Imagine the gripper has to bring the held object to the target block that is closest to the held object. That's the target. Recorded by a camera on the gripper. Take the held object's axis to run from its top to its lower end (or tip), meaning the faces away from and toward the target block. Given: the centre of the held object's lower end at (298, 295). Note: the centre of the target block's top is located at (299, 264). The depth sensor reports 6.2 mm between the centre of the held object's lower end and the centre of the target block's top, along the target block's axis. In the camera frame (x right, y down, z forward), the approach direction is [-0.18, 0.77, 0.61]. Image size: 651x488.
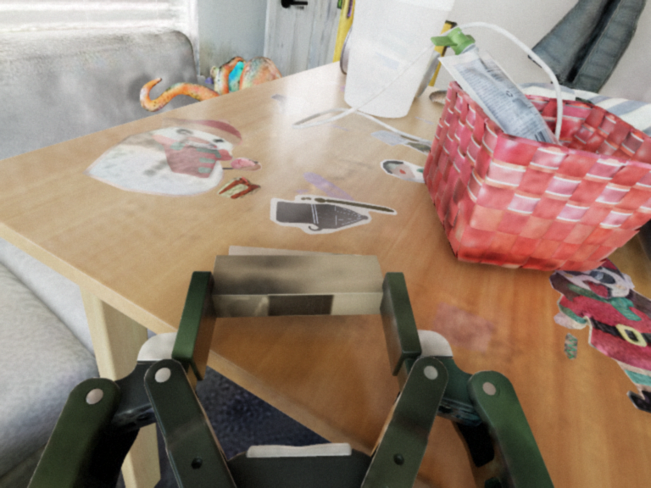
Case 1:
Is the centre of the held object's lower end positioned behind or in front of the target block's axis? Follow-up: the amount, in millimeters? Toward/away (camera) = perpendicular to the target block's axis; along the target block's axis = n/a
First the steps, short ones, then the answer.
Lower end at (298, 295), target block at (299, 264)
Gap along the axis ≈ 6.2 mm
Pushed straight on, it lands at (296, 304)
Its miss has a component of 39.7 px toward the viewer
Scale that way ≈ 1.4 px/mm
Offset = 39.7 / 1.4 = 28.4 mm
Answer: In front, 28.4 mm

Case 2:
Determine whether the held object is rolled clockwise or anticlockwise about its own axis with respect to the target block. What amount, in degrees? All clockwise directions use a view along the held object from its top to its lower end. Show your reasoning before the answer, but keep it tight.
Across its lower end, its midline runs from (215, 296) to (376, 294)
Matched to the target block, that would run from (215, 296) to (376, 295)
So it's rolled about 1° anticlockwise
Answer: Anticlockwise, 1 degree

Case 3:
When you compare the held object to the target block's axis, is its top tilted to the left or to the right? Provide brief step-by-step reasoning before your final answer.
Lower end at (298, 295)
10 mm back along its center line: (299, 280)
If it were straight, that would be at (301, 280)
The difference has a component of 1.8 px to the left
At about 2.23 px/mm, that's 1.8 / 2.23 = 0.8 mm
Its top leans asin(0.8 / 10) = 5° that way, so its lower end points to the right
Answer: Left

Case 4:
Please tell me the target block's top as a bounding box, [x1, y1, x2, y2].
[223, 244, 370, 285]

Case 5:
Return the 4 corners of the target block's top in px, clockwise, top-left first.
(229, 244), (362, 254), (370, 285), (223, 276)

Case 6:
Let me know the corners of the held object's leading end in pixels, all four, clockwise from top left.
(218, 277), (371, 276), (382, 314), (211, 318)

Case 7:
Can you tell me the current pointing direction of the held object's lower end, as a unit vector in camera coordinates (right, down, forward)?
[-0.09, 0.76, 0.64]

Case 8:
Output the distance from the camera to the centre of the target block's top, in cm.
19.9 cm

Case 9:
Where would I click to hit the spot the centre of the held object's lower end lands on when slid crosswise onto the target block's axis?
(300, 255)
